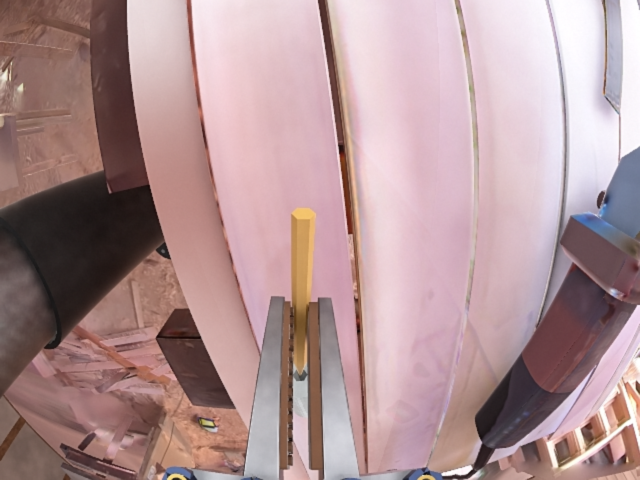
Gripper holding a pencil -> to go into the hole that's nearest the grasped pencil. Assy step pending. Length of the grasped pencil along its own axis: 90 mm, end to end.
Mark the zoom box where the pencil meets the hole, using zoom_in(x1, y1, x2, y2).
zoom_in(250, 320, 350, 420)
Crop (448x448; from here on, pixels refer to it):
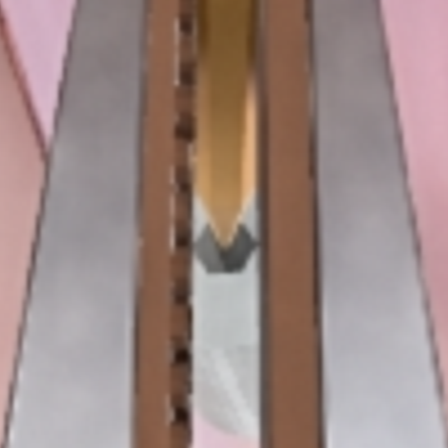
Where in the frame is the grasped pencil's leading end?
[224, 244]
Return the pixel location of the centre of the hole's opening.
[224, 247]
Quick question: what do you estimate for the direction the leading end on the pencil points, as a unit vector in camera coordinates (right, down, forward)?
[-0.06, 0.80, 0.60]
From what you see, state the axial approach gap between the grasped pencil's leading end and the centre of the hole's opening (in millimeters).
0 mm
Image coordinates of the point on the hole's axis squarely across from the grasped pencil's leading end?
[223, 245]
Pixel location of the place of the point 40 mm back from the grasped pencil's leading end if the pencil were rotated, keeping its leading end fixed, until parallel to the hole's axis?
[151, 37]
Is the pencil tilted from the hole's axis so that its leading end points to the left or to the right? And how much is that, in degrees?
left, 8.8°
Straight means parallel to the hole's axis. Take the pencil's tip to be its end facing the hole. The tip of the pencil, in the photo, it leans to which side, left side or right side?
left
